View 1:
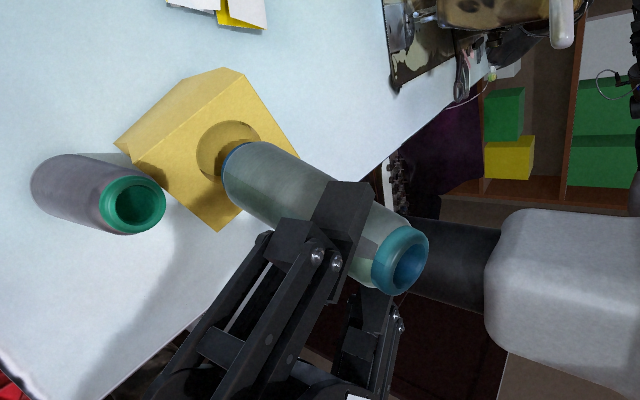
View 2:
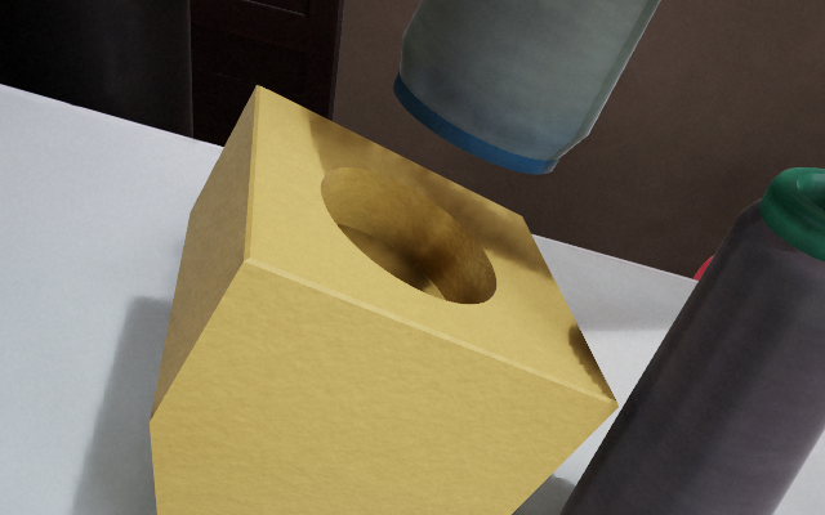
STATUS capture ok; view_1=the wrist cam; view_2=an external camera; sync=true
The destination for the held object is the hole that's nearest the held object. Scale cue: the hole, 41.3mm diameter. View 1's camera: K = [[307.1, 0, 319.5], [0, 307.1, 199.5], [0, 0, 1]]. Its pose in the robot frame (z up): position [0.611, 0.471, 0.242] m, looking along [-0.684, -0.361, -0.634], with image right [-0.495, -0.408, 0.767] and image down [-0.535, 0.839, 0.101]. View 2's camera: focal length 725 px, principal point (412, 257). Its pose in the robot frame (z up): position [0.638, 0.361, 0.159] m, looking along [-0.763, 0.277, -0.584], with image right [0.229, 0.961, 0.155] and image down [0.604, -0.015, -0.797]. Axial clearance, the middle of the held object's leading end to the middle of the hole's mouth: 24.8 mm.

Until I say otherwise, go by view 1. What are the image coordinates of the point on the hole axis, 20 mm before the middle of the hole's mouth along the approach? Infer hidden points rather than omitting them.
(243, 165)

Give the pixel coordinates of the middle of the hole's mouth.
(231, 154)

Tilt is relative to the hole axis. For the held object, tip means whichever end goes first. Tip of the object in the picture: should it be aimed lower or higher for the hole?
higher

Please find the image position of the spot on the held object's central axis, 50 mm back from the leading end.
(302, 203)

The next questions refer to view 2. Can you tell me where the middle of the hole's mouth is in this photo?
(412, 231)

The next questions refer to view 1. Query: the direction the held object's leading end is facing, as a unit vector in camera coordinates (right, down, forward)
[-0.62, -0.34, 0.70]

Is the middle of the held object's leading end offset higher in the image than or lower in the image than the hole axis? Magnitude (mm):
lower, 2.9 mm

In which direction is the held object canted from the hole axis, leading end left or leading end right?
left

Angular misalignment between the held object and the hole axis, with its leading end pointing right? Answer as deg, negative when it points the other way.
-6

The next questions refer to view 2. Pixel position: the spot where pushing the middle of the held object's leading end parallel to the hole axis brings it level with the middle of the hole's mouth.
(407, 221)

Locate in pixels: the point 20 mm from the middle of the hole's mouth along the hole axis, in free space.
(467, 152)

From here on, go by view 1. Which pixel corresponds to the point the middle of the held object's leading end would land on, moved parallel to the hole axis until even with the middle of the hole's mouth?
(235, 157)

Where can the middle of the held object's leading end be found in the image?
(250, 172)

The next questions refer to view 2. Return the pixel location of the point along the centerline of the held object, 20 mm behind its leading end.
(527, 25)

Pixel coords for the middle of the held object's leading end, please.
(475, 122)

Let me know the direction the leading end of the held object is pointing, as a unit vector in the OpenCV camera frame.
[-0.42, 0.77, 0.47]
